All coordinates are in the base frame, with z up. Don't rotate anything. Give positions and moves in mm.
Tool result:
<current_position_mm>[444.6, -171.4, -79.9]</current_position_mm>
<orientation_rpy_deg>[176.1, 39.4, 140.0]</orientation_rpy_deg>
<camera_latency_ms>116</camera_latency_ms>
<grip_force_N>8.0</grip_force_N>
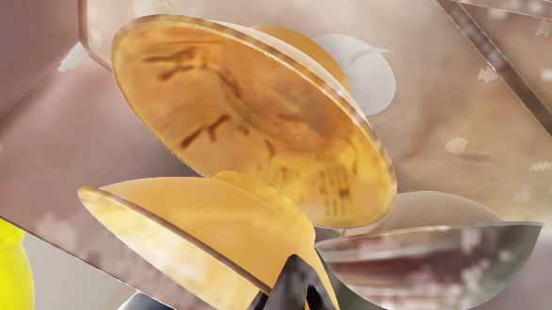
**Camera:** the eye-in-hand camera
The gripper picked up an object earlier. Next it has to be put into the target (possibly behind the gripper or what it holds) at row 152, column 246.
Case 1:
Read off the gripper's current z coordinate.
-79.9

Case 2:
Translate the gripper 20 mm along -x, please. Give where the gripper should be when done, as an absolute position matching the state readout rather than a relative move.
[424.6, -171.4, -79.9]

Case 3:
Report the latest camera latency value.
116 ms
